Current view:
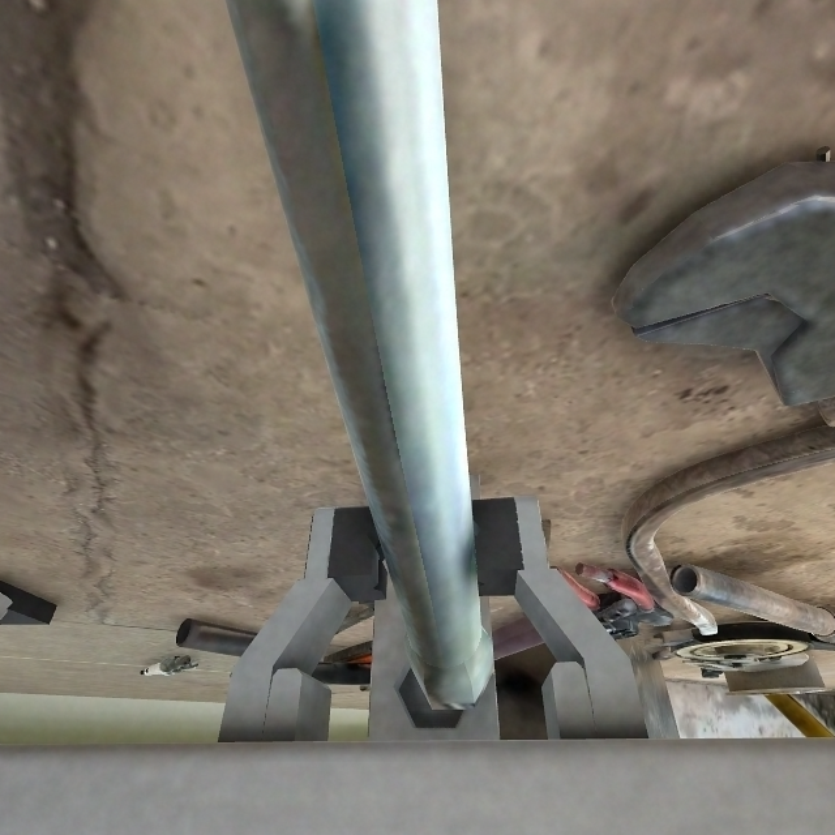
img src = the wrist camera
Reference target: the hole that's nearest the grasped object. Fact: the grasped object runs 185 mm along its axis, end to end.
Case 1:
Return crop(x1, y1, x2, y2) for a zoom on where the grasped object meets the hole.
crop(340, 480, 610, 750)
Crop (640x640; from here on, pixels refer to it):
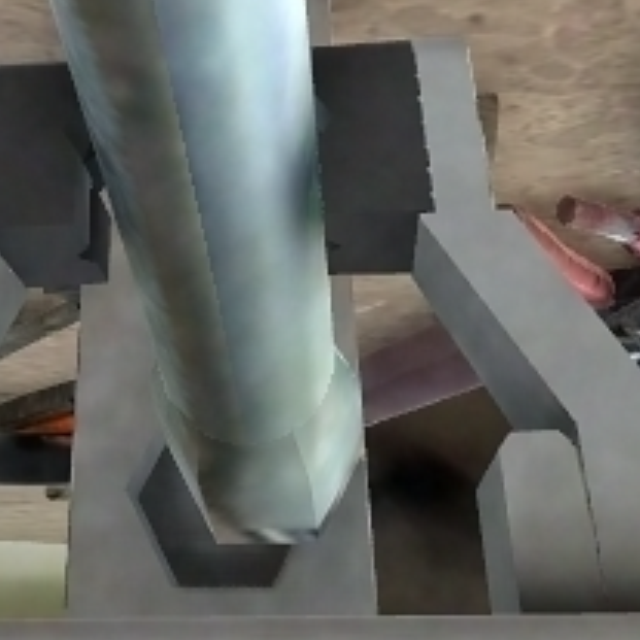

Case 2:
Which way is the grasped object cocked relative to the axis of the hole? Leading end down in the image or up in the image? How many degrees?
down, 13°

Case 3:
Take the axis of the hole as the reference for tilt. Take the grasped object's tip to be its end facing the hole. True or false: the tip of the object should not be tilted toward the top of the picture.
False
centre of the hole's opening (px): (220, 487)
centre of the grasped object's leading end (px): (267, 453)
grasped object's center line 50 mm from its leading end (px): (235, 273)
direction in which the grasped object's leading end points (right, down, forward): [0.12, 0.75, 0.65]
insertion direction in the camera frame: [0.12, 0.58, 0.81]

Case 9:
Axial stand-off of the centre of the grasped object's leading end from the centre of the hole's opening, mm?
Unclear from nearly end-on: about 21 to 44 mm. A side view would help.
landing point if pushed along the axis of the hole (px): (277, 480)
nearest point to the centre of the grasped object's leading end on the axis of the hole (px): (202, 462)
